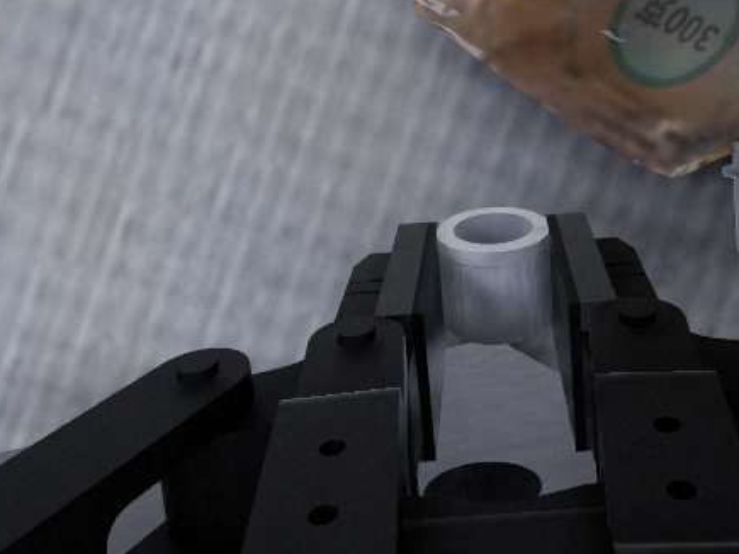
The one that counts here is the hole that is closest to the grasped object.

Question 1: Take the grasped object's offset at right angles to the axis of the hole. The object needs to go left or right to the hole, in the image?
Left
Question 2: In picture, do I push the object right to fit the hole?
No
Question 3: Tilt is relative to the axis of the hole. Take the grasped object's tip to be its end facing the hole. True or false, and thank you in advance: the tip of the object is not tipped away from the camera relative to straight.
False
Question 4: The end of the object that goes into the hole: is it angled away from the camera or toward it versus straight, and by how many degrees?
Away from the camera, 12°
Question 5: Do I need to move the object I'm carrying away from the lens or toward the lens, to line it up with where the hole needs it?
I need to move it toward the lens.
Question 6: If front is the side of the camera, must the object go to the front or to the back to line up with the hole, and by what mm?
To the front, 3.3 mm.
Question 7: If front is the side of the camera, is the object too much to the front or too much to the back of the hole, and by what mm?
Too much to the back, 3.3 mm.
